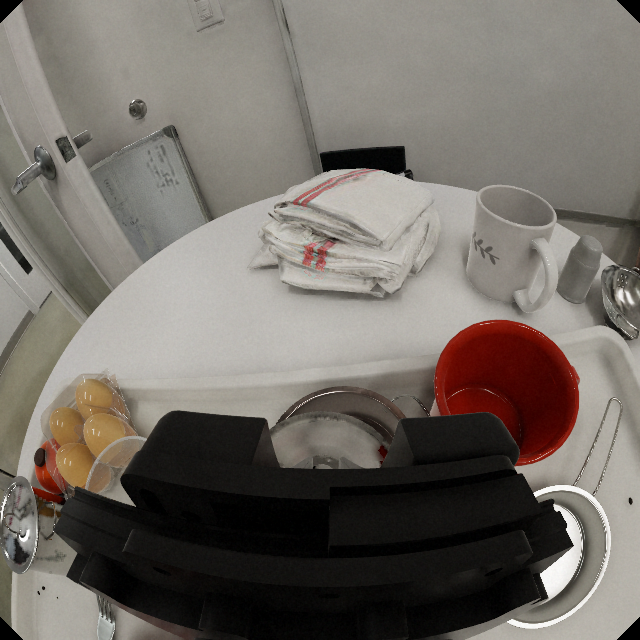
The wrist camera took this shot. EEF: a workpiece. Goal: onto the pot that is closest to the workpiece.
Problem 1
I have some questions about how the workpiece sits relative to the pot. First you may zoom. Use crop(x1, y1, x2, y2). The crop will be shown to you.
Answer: crop(140, 260, 520, 640)
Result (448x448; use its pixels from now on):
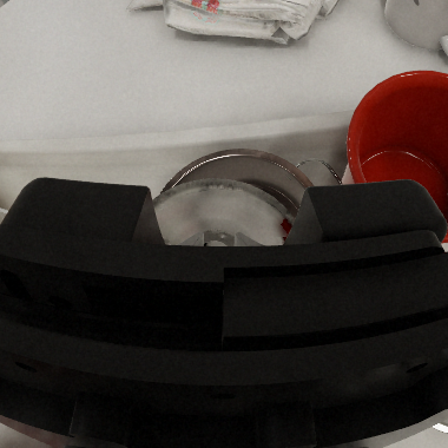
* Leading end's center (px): (214, 262)
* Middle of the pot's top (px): (234, 229)
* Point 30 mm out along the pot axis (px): (225, 214)
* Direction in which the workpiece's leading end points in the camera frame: [0.01, 0.68, 0.73]
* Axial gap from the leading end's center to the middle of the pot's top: 15.2 mm
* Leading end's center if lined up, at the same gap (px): (230, 222)
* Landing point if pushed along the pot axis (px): (219, 267)
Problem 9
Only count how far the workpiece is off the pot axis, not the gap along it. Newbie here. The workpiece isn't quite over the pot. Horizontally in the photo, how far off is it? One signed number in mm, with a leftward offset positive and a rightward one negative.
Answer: +8.1 mm
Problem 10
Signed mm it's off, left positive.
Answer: 8.1 mm
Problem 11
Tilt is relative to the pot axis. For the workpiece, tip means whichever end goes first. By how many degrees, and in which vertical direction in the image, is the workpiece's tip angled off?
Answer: 3° down
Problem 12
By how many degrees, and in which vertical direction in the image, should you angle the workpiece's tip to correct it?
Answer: 3° up
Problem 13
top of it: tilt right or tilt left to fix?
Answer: left
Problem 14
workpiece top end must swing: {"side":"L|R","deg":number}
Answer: {"side":"L","deg":10}
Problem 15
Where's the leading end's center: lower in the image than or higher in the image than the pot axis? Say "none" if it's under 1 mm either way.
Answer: Lower
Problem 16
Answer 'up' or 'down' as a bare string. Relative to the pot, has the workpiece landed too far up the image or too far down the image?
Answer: down
